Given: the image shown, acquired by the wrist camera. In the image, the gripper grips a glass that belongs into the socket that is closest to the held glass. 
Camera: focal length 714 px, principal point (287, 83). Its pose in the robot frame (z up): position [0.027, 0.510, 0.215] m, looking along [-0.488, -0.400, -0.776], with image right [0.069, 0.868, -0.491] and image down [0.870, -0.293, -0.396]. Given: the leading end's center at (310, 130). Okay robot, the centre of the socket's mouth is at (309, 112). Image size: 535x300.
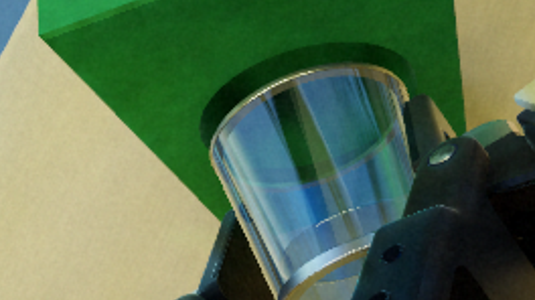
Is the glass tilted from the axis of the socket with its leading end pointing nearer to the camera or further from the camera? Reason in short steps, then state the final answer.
If it were straight, the glass would be seen about 61° from end-on
It's seen about 58° from end-on
Its rear end leans 61 - 58 = 3° nearer to the camera, so its leading end points further from the camera
Answer: further
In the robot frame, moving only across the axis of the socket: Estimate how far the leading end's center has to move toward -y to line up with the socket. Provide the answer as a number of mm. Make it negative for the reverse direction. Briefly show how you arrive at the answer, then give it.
Move to the right ≈ 1.1 mm, along [-0.17, 0.92, -0.35]
Move further from the camera ≈ -0.3 mm, along [0.06, -0.35, -0.94]
y: 1.1 × 0.92 + -0.3 × -0.35 = 1.1 mm
Answer: -1.1
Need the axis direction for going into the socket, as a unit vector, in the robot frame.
[-0.98, -0.18, 0.00]
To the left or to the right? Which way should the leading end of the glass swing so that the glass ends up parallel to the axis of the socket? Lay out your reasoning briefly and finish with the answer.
Leading end at (310, 130)
30 mm back along its center line: (353, 241)
If it were straight, that would be at (343, 247)
The difference has a component of 11.3 px to the right
At about 4.65 px/mm, that's 11.3 / 4.65 = 2.4 mm
Its rear end leans asin(2.4 / 30) = 5° that way, so its leading end points to the left
Answer: right
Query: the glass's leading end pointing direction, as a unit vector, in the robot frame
[-0.96, -0.27, -0.02]
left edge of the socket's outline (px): (203, 143)
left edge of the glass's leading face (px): (212, 165)
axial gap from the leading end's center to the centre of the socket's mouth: 4.7 mm
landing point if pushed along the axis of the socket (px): (305, 114)
